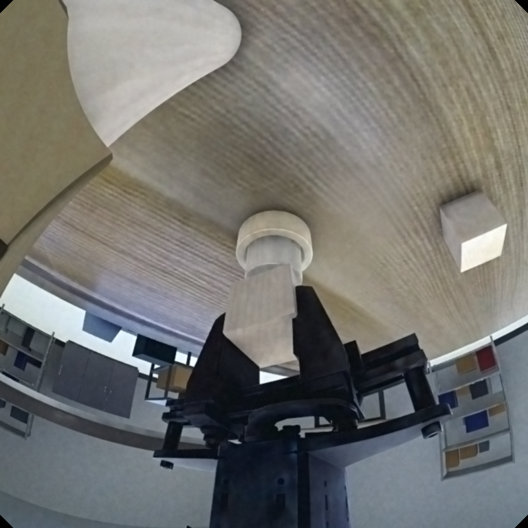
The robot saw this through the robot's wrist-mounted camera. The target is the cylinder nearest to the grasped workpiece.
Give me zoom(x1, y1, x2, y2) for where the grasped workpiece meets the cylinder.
zoom(210, 240, 350, 380)
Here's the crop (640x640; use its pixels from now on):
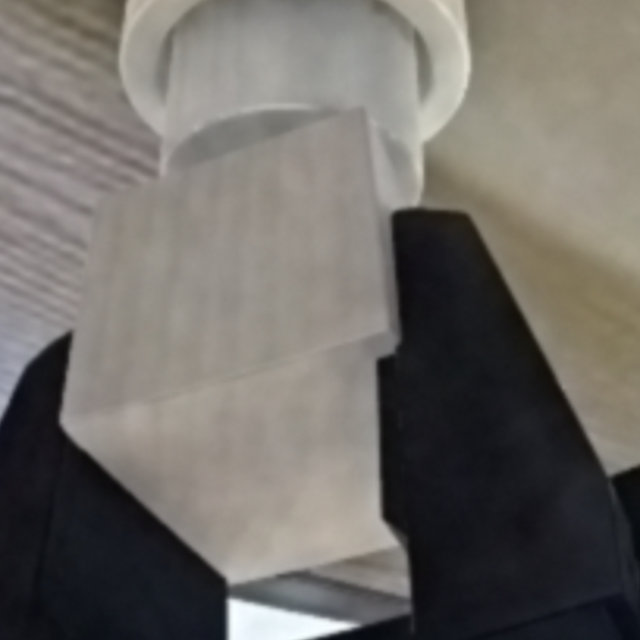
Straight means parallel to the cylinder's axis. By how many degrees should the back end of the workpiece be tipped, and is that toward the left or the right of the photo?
2°, toward the left.
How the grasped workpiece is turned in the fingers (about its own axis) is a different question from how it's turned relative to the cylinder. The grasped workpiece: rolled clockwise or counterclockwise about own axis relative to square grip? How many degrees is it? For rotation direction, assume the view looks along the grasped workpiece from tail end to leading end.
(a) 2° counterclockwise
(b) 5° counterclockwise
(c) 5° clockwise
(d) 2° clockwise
c
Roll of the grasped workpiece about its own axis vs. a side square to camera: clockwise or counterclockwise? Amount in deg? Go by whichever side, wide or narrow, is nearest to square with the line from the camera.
counterclockwise, 22°
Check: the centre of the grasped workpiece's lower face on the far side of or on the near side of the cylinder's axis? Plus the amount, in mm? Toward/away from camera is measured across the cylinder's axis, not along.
near side, 0.5 mm
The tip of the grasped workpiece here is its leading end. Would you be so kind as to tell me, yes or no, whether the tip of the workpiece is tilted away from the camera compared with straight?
Yes
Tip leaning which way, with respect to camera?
Away from the camera.
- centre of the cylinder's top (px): (291, 190)
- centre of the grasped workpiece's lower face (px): (282, 253)
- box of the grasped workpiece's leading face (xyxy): [93, 102, 456, 374]
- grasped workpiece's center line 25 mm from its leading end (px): (287, 441)
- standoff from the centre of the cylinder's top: 8.5 mm
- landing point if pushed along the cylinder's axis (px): (284, 187)
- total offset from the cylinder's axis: 0.9 mm
